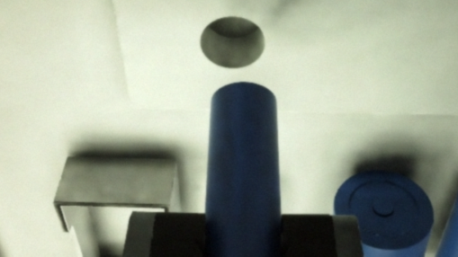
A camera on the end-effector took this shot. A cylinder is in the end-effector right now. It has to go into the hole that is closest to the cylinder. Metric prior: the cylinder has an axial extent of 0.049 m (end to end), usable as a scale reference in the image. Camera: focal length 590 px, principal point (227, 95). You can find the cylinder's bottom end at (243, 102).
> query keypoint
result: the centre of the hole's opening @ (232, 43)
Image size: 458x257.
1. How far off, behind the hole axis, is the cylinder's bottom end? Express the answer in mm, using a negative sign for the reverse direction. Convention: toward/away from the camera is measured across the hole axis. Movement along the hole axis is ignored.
2
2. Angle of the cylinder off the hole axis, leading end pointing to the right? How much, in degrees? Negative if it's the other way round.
-1
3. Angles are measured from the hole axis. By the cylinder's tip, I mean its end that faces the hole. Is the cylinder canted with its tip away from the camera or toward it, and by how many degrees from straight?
Tip toward the camera, 7°
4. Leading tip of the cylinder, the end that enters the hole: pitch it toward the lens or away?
Away
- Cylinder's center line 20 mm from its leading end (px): (243, 171)
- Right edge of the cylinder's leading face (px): (276, 102)
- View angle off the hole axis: 38°
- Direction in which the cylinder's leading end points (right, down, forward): [0.02, -0.76, 0.64]
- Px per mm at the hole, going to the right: 3.8
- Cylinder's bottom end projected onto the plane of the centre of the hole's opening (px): (244, 50)
